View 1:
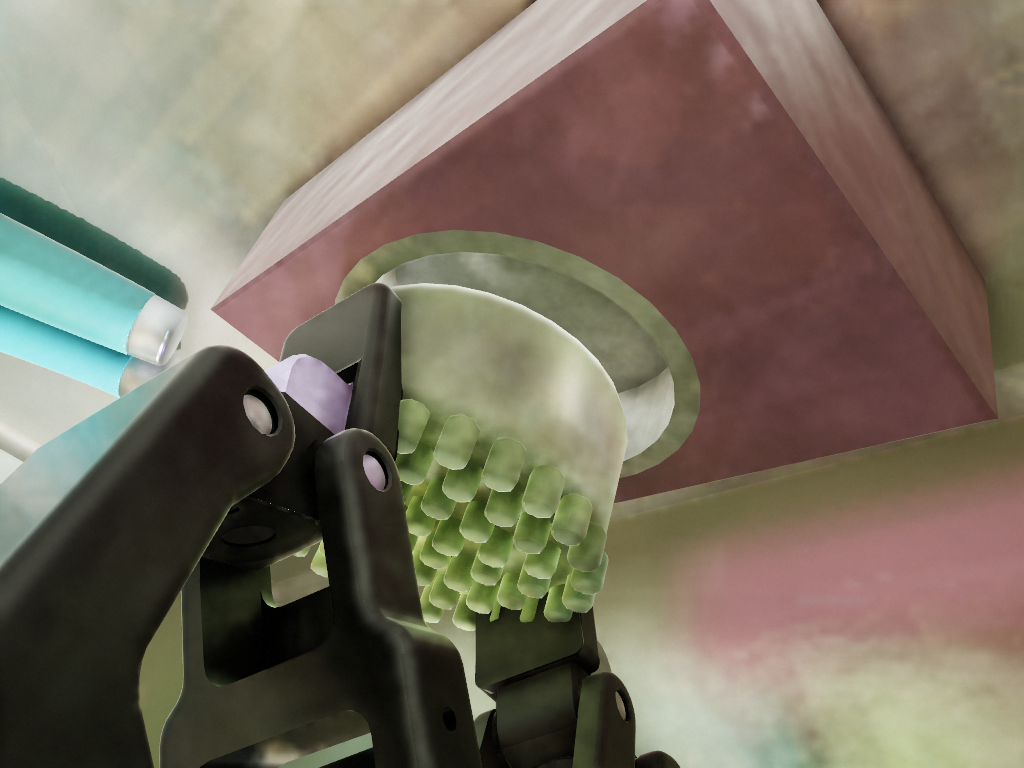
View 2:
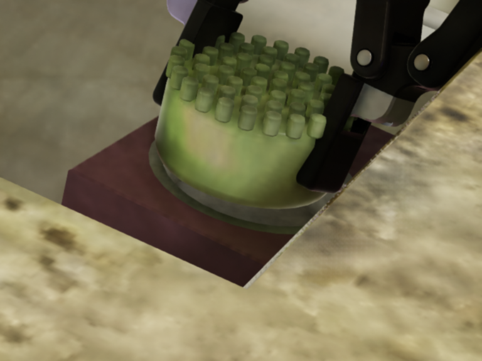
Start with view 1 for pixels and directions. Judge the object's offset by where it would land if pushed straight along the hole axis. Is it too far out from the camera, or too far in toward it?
Too far out from the camera, 3.3 mm.

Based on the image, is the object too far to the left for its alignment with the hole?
Yes

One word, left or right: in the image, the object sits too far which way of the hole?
left

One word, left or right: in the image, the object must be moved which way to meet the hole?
right

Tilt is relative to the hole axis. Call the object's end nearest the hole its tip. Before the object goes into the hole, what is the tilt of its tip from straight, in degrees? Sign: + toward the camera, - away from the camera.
-1.5°

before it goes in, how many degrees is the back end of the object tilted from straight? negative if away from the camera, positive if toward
+1.5°
